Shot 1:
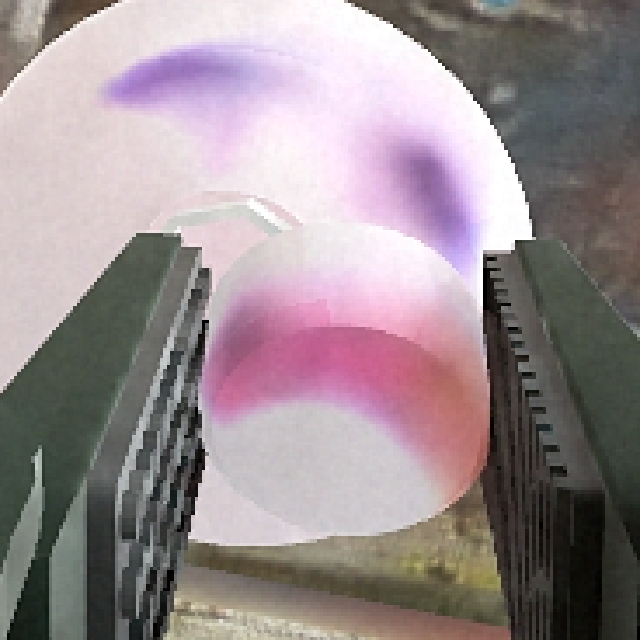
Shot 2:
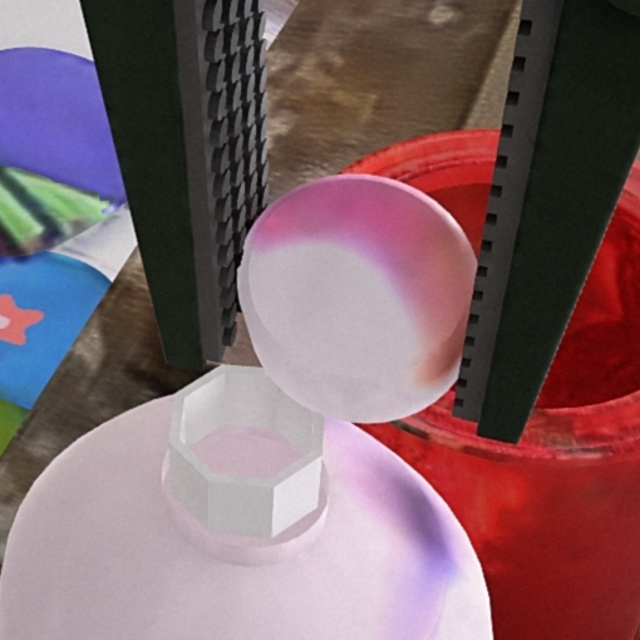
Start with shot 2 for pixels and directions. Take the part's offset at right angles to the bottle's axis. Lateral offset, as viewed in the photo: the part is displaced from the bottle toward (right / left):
Right
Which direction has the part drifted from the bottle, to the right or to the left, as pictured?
It has drifted to the right.
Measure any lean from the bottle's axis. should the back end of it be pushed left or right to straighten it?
right
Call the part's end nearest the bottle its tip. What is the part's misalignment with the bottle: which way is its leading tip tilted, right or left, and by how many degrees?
Right, 5 degrees
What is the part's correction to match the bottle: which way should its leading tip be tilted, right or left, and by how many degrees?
Left, 5 degrees
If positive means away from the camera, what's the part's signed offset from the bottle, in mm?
-3 mm
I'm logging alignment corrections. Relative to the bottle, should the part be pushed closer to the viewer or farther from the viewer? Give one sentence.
It should be pushed farther from the viewer.
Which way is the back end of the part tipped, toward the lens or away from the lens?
Toward the lens
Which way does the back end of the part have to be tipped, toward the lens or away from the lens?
Away from the lens
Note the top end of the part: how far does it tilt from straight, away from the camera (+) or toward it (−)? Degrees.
-26°
